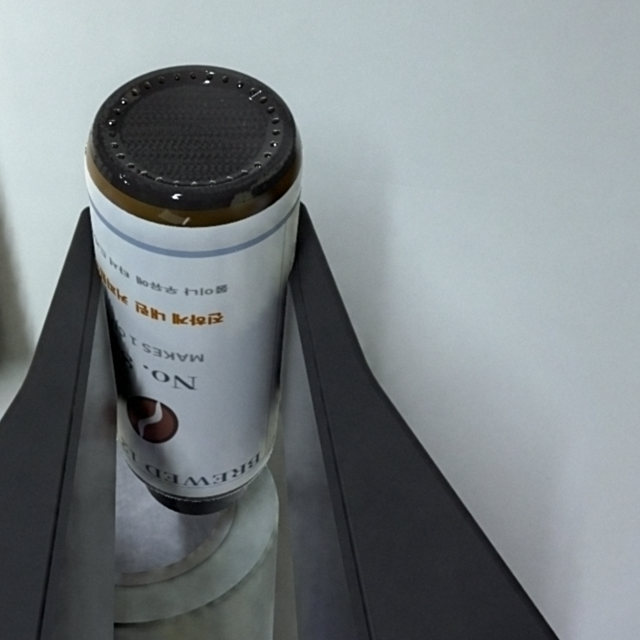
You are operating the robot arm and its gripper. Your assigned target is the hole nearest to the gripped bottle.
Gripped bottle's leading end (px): (196, 465)
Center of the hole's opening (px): (133, 500)
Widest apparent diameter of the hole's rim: 175 px
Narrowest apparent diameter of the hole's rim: 133 px
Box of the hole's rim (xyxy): [46, 438, 221, 572]
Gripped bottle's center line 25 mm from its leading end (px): (196, 373)
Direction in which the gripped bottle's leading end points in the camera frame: [0.01, 0.64, 0.77]
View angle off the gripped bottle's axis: 30°
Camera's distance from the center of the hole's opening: 17.7 cm
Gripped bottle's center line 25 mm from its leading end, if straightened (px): (194, 343)
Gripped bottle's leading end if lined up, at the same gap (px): (129, 448)
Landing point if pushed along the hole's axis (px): (197, 517)

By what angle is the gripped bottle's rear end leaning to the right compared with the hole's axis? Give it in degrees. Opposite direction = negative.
0

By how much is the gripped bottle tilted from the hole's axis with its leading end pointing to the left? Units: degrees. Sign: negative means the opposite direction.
0

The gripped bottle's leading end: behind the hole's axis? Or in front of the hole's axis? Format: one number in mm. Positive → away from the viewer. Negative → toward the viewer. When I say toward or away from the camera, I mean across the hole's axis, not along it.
-4.4

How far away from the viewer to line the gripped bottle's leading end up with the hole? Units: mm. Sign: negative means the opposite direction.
4.4

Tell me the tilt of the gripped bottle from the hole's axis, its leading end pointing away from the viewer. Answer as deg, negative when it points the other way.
13

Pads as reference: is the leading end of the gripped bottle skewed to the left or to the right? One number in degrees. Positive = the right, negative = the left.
-1
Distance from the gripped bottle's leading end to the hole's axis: 11.5 mm
